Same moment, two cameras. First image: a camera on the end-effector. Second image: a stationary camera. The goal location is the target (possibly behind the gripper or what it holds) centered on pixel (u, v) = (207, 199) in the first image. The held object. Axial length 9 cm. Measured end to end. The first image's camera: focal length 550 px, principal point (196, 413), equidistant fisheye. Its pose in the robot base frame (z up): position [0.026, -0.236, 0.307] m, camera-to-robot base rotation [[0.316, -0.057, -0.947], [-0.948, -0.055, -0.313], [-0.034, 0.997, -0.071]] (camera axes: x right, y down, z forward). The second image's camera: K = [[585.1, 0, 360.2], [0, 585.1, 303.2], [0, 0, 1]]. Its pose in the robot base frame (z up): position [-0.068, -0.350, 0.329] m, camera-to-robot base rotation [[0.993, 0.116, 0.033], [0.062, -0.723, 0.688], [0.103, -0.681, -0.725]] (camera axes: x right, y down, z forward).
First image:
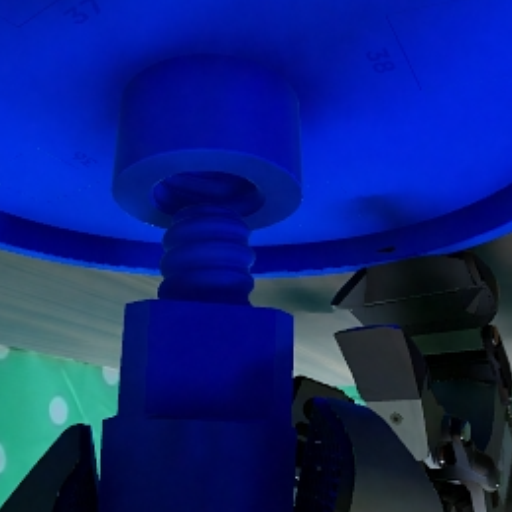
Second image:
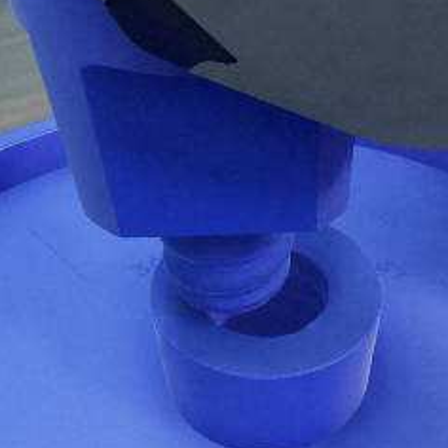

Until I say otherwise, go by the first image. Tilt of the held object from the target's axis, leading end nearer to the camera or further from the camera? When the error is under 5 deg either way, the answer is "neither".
neither
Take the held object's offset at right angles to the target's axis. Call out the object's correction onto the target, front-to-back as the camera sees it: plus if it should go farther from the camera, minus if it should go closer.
-7.0 mm
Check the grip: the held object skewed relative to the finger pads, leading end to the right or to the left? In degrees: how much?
1 deg right
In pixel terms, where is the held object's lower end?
(209, 218)
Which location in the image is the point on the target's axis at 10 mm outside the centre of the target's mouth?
(206, 238)
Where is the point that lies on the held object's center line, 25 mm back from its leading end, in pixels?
(204, 318)
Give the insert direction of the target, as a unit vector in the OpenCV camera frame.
[0.03, -1.00, 0.07]
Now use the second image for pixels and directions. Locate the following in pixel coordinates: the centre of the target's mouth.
(267, 284)
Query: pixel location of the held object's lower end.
(229, 284)
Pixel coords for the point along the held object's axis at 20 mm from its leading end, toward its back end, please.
(221, 194)
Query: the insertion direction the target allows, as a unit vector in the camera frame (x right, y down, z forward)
[-0.10, 0.68, 0.72]
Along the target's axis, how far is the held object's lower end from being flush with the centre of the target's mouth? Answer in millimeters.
1.7 mm
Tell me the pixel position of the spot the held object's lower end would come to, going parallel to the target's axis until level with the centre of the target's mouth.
(230, 290)
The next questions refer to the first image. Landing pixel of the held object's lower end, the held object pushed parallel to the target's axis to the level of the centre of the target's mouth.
(209, 211)
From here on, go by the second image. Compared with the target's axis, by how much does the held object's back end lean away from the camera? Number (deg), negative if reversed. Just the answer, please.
1
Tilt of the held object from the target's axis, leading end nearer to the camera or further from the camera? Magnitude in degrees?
1 deg nearer
